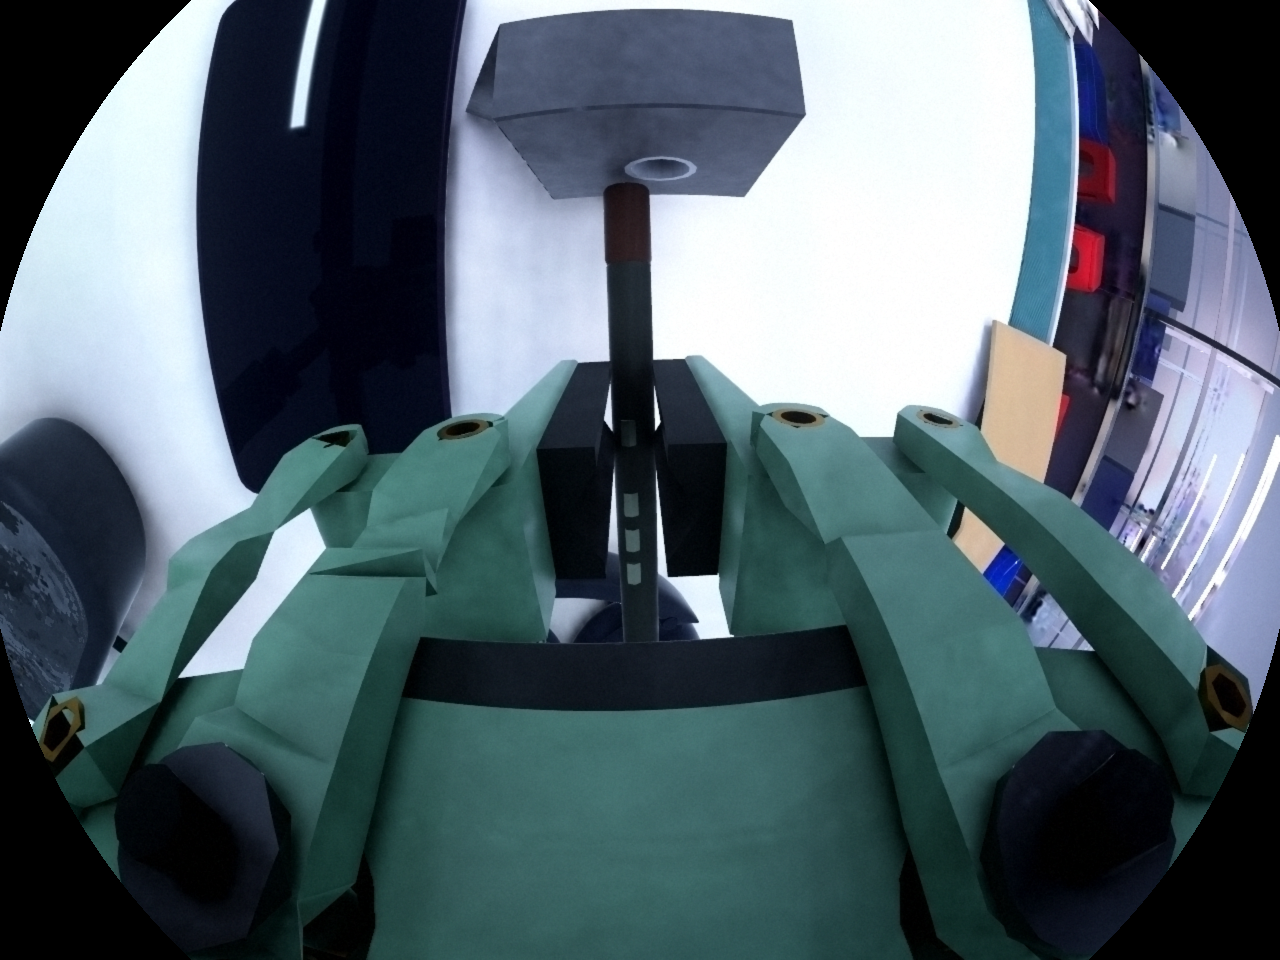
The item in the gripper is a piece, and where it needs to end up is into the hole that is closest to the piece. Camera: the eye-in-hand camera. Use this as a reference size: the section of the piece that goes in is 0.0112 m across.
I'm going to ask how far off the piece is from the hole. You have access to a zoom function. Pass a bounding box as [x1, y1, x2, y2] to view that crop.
[540, 140, 770, 370]
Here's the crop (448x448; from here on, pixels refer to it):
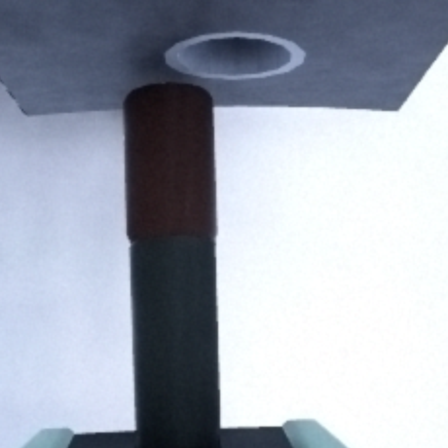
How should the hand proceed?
Move the piece 8.1 mm right and 5.8 mm towards the camera. Then push it straight in.
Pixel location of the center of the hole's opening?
[234, 57]
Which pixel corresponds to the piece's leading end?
[168, 93]
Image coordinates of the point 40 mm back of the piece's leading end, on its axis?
[177, 403]
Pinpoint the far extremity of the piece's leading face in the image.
[169, 106]
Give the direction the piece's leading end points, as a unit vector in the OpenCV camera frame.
[-0.03, -0.96, -0.29]
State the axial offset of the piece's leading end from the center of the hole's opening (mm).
2.6 mm
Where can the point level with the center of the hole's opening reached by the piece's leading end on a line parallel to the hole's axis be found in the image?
[167, 74]
